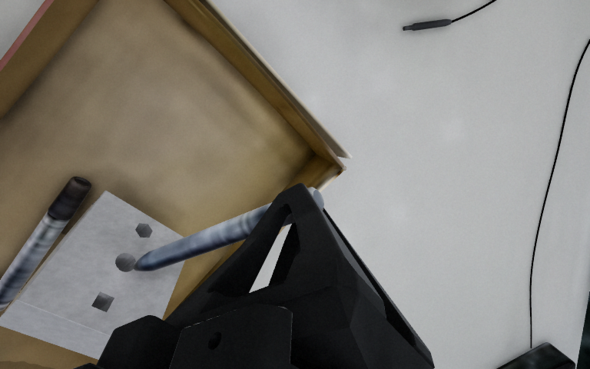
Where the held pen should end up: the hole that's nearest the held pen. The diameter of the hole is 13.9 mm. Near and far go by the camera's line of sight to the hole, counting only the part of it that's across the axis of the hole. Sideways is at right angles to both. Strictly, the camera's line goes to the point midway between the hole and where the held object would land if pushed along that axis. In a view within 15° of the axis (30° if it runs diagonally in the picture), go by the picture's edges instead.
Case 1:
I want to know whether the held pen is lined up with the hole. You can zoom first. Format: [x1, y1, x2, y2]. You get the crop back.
[90, 220, 190, 320]
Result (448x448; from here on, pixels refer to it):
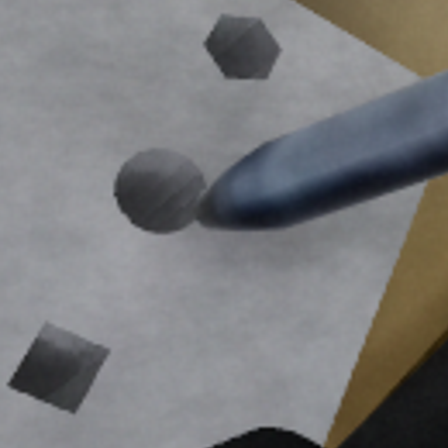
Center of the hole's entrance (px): (161, 190)
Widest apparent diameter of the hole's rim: 93 px
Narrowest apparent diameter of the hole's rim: 84 px
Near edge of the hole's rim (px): (125, 218)
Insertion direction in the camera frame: [-0.73, 0.51, 0.47]
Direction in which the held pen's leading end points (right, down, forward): [-0.81, 0.34, 0.48]
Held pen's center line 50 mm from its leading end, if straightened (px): (391, 70)
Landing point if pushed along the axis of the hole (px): (186, 230)
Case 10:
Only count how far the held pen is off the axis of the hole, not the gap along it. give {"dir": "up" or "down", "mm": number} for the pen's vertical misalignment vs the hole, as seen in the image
{"dir": "down", "mm": 7.3}
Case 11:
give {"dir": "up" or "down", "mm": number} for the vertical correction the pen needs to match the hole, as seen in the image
{"dir": "up", "mm": 7.3}
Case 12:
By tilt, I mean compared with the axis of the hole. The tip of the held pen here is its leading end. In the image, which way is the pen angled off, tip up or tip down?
Tip up
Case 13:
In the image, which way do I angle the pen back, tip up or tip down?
Tip down
